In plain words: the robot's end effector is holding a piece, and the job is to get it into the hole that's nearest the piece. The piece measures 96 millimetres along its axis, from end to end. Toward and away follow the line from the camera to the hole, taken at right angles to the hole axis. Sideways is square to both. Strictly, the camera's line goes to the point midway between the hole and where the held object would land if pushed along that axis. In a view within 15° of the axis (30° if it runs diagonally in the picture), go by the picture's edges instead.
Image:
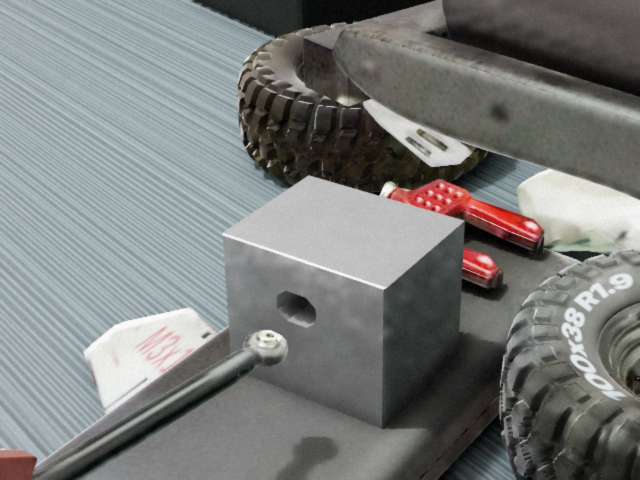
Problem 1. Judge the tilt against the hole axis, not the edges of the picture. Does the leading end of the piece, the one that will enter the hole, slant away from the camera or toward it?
away
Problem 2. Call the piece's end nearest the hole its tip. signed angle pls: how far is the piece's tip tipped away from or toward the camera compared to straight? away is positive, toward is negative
+6°
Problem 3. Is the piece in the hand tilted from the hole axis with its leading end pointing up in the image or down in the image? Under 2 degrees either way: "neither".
Down
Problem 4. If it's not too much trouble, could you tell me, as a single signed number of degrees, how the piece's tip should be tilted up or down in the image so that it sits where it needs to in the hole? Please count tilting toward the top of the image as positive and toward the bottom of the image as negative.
+5°
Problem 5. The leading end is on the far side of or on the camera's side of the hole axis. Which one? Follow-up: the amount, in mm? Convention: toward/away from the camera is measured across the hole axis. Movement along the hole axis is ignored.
6 mm to the camera's side
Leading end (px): (278, 340)
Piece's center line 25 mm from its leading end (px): (207, 384)
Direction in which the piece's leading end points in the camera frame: [0.55, -0.30, 0.78]
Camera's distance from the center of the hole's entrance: 27.6 cm
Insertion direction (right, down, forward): [0.56, -0.42, 0.71]
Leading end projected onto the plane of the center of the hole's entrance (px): (318, 308)
